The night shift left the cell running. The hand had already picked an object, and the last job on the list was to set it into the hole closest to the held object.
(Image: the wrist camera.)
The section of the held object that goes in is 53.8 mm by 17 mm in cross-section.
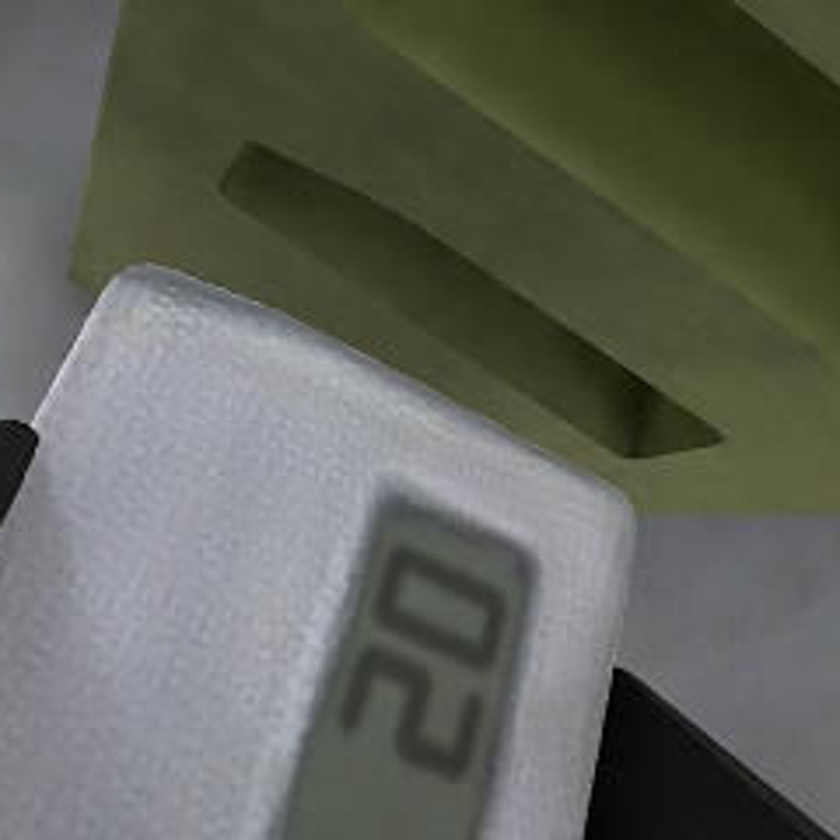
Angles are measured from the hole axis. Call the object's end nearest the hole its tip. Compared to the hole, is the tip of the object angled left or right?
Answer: Left.
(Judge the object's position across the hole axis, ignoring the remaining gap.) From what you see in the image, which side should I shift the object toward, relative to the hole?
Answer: The right
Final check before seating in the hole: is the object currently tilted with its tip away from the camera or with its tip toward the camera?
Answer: It is tilted with its tip 4° away from the camera.
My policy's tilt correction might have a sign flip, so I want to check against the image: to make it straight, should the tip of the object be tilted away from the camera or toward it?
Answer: The tip should be tilted toward the camera.
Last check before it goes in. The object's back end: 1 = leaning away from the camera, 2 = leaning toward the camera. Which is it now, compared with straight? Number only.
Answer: 2
